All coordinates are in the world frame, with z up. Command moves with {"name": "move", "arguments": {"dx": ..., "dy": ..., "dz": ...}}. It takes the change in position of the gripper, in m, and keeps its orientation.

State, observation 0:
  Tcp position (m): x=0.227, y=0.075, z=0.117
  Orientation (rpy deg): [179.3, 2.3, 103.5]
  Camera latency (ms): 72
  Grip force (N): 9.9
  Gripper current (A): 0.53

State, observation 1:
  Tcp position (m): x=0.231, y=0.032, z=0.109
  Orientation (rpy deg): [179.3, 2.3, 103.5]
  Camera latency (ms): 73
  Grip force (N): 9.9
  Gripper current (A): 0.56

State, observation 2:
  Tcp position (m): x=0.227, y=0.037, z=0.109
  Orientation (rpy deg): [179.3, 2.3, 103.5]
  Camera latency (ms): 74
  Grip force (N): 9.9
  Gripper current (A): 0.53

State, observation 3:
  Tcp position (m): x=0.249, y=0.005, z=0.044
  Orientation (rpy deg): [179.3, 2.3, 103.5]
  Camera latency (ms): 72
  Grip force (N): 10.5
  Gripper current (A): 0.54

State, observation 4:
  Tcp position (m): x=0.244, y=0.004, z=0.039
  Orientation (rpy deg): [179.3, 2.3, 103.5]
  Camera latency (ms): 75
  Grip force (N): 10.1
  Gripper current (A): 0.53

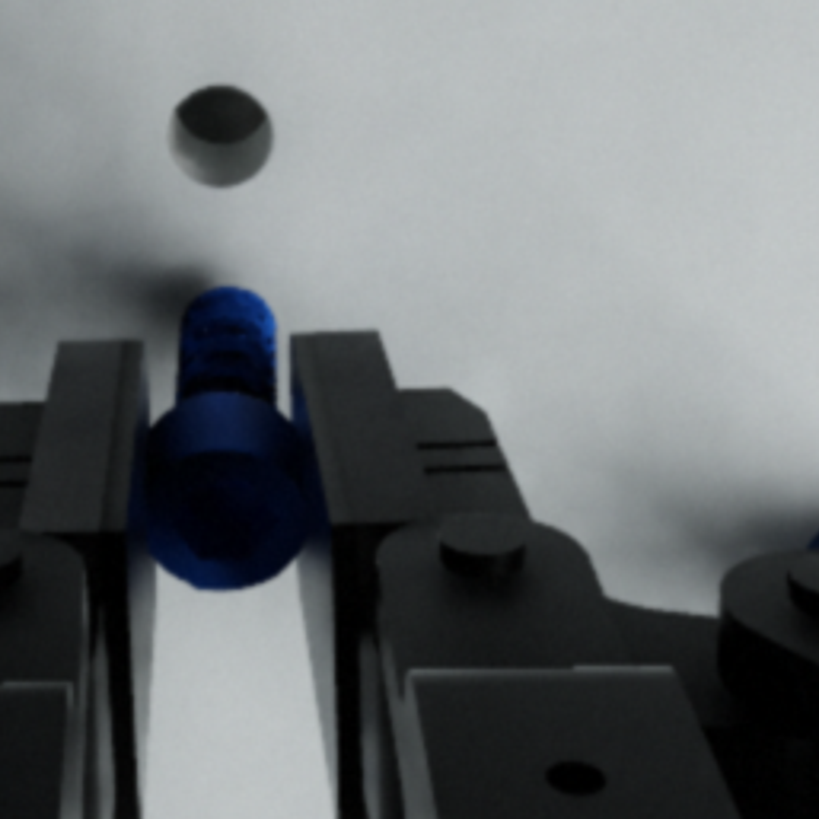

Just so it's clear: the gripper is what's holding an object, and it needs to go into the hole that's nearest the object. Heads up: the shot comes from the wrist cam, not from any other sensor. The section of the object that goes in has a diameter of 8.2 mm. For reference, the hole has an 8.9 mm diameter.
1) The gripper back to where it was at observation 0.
{"name": "move", "arguments": {"dx": -0.017, "dy": 0.071, "dz": 0.078}}
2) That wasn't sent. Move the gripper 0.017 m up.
{"name": "move", "arguments": {"dx": 0.000, "dy": 0.000, "dz": 0.017}}
